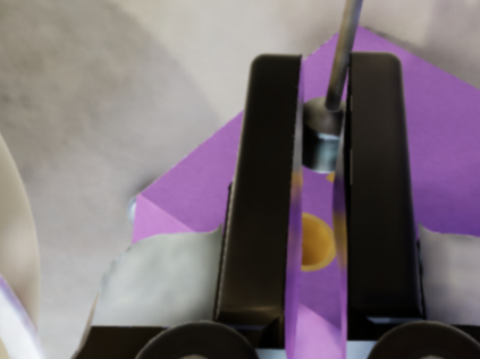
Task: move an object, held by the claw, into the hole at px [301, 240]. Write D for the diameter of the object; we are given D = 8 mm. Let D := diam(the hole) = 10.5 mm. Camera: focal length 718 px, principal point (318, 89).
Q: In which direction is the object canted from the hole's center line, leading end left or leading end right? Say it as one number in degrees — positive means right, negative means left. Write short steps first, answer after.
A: Leading end at (321, 157)
20 mm back along its center line: (345, 40)
If it were straight, that would be at (357, 45)
The difference has a component of 12.4 px left
At about 8.04 px/mm, that's 12.4 / 8.04 = 1.5 mm
Its back end leans asin(1.5 / 20) = 4° that way, so its leading end points right
So: +4

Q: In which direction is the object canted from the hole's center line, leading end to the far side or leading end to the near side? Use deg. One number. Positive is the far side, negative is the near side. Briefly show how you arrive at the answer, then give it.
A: If it were straight, the object would be seen about 46° from end-on
It's seen about 48° from end-on
Its back end leans 48 - 46 = 2° to the far side, so its leading end points to the near side
So: -2

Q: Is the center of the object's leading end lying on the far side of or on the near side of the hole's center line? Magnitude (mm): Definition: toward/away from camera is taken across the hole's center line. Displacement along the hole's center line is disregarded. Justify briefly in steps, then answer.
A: Leading end at (321, 157), hole at (301, 240)
Gap along the axis ≈ 27.6 mm
Pushed straight in, it lands at (283, 272)
Its miss has a component of 36.4 px to the near side
Scale that way ≈ 4.74 px/mm
Offset = 36.4 / 4.74 = 7.7 mm
So: Near side, 7.7 mm

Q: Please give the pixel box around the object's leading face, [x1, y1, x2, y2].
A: [296, 140, 346, 175]

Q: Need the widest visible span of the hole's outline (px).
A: 60 px

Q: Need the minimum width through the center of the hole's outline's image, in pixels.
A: 47 px

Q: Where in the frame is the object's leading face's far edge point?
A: (326, 141)

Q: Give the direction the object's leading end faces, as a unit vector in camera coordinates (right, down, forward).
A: [-0.15, 0.78, 0.60]

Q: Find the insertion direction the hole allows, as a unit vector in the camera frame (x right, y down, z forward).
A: [-0.22, 0.75, 0.62]
